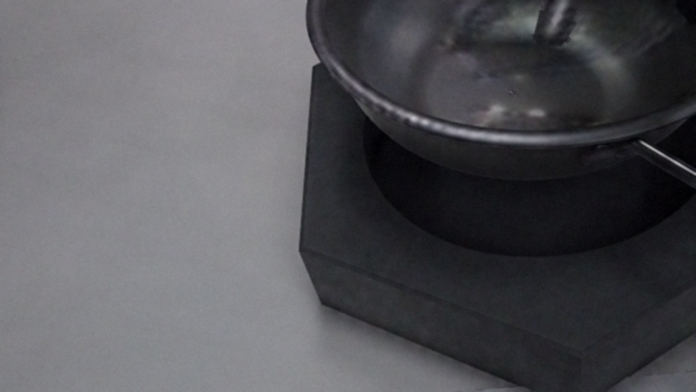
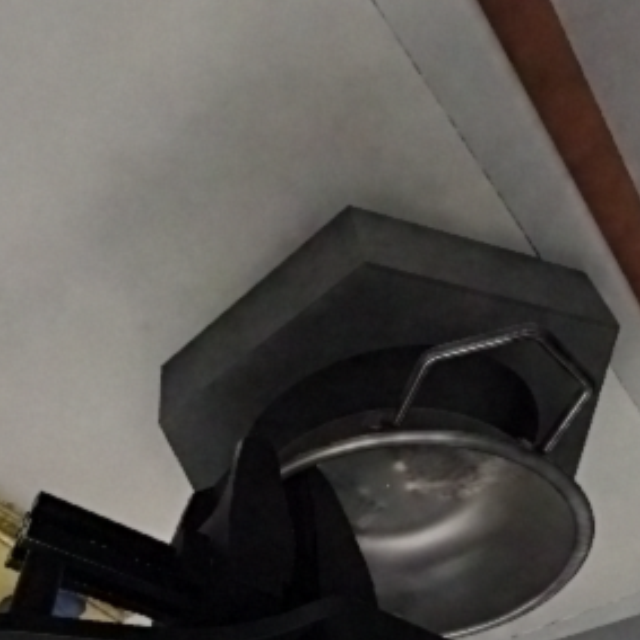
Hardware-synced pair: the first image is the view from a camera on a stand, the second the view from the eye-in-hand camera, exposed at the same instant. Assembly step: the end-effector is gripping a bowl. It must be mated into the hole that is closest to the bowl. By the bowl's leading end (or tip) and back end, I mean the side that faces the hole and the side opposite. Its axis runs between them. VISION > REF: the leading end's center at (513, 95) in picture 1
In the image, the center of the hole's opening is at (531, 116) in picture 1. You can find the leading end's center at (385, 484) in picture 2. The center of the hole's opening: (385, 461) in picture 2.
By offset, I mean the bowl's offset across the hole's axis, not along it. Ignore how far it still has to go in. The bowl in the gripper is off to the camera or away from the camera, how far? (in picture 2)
Away from the camera, 4.9 mm.
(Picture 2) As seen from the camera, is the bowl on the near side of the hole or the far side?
far
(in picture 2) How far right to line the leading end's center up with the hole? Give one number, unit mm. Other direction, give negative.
1.7
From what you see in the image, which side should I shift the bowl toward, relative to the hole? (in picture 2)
The right
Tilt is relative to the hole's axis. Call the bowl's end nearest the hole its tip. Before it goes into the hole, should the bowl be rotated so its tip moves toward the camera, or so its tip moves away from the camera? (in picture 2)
It should be rotated so its tip moves toward the camera.
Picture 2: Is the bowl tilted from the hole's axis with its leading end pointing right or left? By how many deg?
right, 5 degrees
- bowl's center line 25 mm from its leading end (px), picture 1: (521, 9)
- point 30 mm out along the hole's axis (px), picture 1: (528, 19)
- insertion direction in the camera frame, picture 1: [0.20, 0.64, 0.74]
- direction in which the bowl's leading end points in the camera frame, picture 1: [0.09, 0.68, 0.72]
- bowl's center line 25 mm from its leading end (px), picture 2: (393, 552)
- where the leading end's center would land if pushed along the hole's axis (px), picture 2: (382, 472)
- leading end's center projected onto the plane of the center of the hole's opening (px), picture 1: (514, 108)
